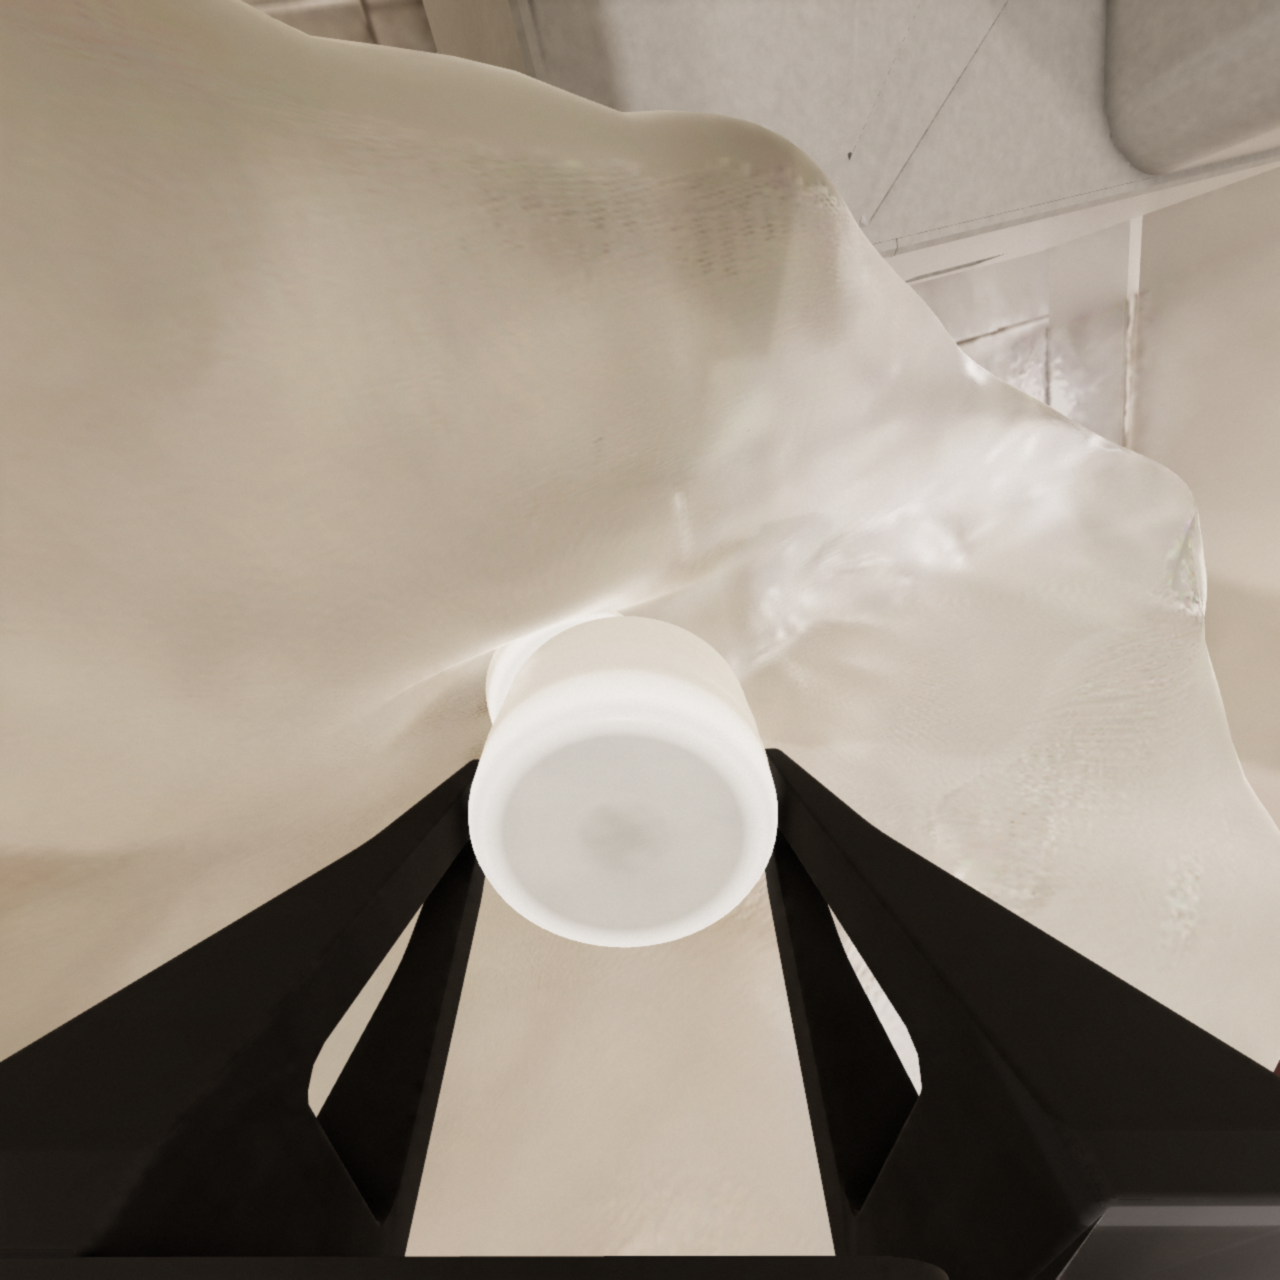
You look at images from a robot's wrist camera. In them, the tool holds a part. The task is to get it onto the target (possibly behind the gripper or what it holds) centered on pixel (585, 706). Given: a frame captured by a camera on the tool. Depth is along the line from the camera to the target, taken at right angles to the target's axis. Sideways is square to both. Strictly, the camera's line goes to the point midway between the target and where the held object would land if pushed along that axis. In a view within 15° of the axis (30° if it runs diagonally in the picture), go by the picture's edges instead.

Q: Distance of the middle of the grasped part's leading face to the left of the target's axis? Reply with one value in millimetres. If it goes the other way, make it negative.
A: -5.6
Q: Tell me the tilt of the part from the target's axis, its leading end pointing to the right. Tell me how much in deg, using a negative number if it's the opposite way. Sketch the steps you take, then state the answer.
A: Leading end at [626, 731]
30 mm back along its center line: [623, 821]
If it were straight, that would be at [674, 806]
The difference has a component of 51.7 px to the left
At about 5.89 px/mm, that's 51.7 / 5.89 = 8.8 mm
Its rear end leans asin(8.8 / 30) = 17° that way, so its leading end points to the right
Final answer: 17
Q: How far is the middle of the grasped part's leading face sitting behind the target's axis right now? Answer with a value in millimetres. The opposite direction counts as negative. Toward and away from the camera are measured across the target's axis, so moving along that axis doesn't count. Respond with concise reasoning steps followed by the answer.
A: Leading end at [626, 731], target at [585, 706]
Gap along the axis ≈ 39.7 mm
Pushed straight on, it lands at [587, 671]
Its miss has a component of 29.1 px toward the viewer
Scale that way ≈ 3.2 px/mm
Offset = 29.1 / 3.2 = 9.1 mm
Final answer: -9.1
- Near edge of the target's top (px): [542, 634]
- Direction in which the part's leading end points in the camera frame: [0.00, -0.37, 0.93]
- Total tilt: 17 deg
